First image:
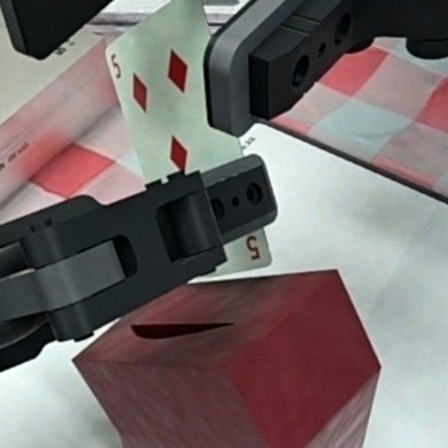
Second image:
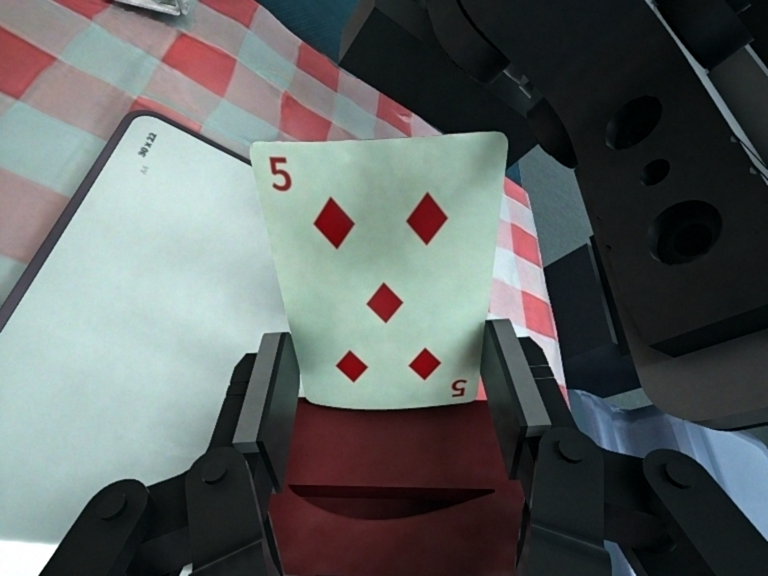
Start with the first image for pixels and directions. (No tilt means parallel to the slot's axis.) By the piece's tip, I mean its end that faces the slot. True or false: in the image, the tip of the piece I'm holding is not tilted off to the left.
False
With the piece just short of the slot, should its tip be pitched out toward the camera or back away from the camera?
Back away from the camera
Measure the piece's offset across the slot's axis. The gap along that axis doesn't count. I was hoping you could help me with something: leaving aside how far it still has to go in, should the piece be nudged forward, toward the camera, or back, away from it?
forward
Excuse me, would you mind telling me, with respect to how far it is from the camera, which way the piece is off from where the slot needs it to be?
Too far from the camera
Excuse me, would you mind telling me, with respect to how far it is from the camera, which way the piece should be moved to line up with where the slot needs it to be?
Nearer the camera
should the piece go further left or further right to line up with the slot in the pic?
further left
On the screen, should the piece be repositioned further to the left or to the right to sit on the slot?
It should be repositioned further to the left.
